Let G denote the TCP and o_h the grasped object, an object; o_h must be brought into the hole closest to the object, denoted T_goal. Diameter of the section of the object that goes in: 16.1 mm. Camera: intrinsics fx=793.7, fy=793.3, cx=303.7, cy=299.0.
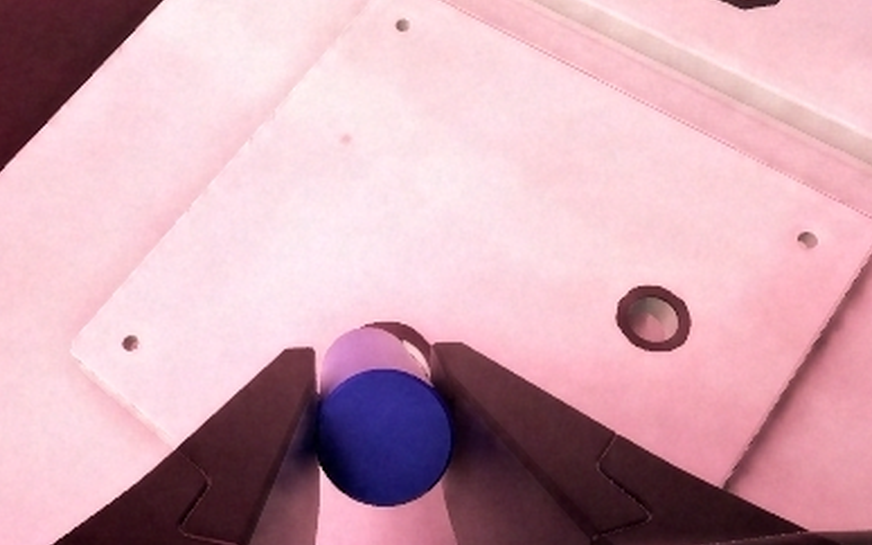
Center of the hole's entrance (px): x=383, y=379
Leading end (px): x=367, y=372
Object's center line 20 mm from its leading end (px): x=372, y=392
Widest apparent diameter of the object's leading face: 92 px
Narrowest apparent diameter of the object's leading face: 90 px
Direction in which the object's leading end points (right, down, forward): [0.04, -0.06, 1.00]
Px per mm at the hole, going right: 5.4
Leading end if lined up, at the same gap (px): x=381, y=368
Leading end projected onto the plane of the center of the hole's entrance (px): x=369, y=383

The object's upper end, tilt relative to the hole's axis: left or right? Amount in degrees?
1° right

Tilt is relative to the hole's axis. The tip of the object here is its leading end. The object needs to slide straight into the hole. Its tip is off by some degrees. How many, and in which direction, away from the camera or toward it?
25 degrees, away from the camera.

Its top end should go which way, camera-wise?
Away from the camera.
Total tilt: 25°
